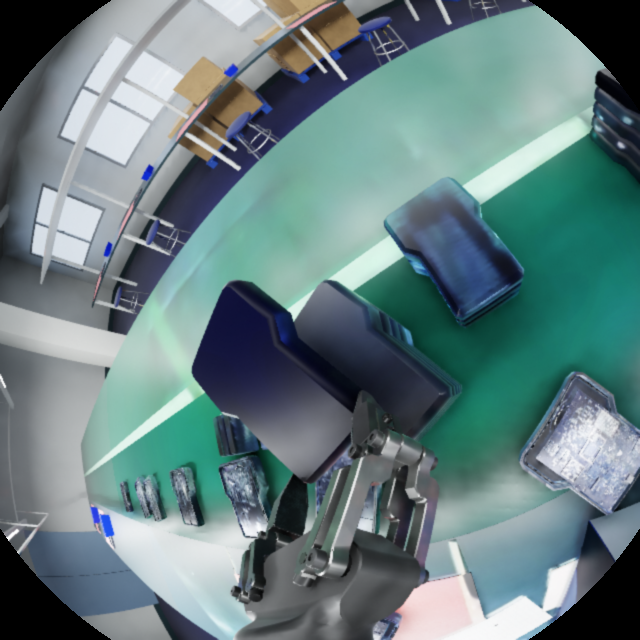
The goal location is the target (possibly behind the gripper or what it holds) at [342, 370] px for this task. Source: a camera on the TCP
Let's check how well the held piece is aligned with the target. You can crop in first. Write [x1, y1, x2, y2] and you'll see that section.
[170, 230, 510, 570]
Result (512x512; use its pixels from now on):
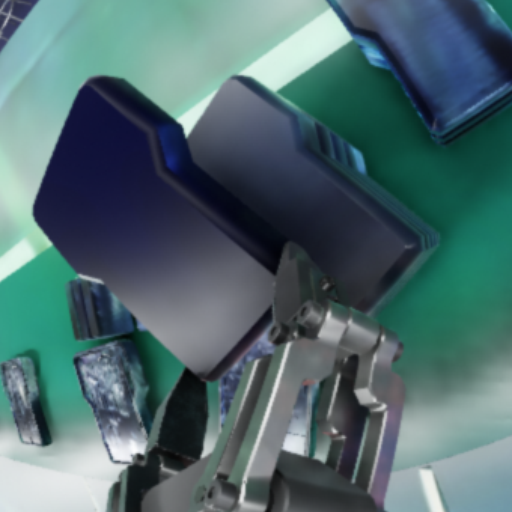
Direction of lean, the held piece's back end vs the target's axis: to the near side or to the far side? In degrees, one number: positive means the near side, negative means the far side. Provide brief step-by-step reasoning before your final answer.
Leading end at (161, 227)
20 mm back along its center line: (136, 236)
If it were straight, that would be at (131, 225)
The difference has a component of 4.0 px to the near side
At about 1.43 px/mm, that's 4.0 / 1.43 = 2.8 mm
Its back end leans asin(2.8 / 20) = 8° that way, so its leading end points to the far side
So: 8
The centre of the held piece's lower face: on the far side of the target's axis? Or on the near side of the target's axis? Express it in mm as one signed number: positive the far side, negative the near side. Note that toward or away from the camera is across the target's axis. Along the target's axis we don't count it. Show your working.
Leading end at (161, 227), target at (259, 211)
Gap along the axis ≈ 26.1 mm
Pushed straight on, it lands at (194, 229)
Its miss has a component of 63.9 px to the far side
Scale that way ≈ 1.56 px/mm
Offset = 63.9 / 1.56 = 41.0 mm
So: 41.0
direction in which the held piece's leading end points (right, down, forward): [0.45, -0.02, 0.89]
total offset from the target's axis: 42.8 mm
